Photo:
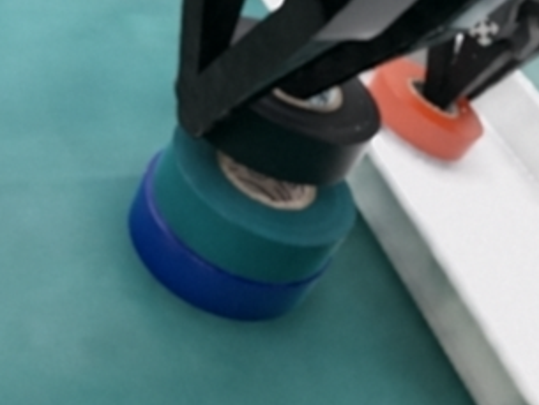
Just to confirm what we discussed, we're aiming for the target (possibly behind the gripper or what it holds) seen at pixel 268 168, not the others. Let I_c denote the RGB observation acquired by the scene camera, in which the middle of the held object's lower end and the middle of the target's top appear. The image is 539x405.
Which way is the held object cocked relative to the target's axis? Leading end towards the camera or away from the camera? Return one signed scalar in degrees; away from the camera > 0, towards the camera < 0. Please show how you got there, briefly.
If it were straight, the held object would be seen about 62° from end-on
It's seen about 61° from end-on
Its upper end leans 62 - 61 = 1° towards the camera, so its leading end points away from the camera
So: 1

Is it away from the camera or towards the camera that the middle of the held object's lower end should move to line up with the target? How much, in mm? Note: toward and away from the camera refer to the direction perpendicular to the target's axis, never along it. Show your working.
Leading end at (267, 116), target at (268, 168)
Gap along the axis ≈ 11.2 mm
Pushed straight on, it lands at (253, 140)
Its miss has a component of 16.8 px away from the camera
Scale that way ≈ 1.5 px/mm
Offset = 16.8 / 1.5 = 11.2 mm
So: towards, 11.2 mm

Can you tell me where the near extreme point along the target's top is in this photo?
(238, 223)

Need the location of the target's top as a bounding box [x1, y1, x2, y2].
[172, 103, 356, 245]

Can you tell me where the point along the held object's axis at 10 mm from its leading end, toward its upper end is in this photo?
(280, 94)

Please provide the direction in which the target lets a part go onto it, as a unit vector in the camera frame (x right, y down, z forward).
[-0.54, 0.59, 0.60]

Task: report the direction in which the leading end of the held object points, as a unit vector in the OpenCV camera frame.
[-0.54, 0.58, 0.62]

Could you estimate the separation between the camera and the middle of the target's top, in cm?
24.0 cm

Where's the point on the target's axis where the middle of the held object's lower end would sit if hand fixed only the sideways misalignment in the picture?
(283, 144)

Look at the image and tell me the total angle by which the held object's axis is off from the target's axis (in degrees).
1 degree

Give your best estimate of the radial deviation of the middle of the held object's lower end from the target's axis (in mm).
14.9 mm
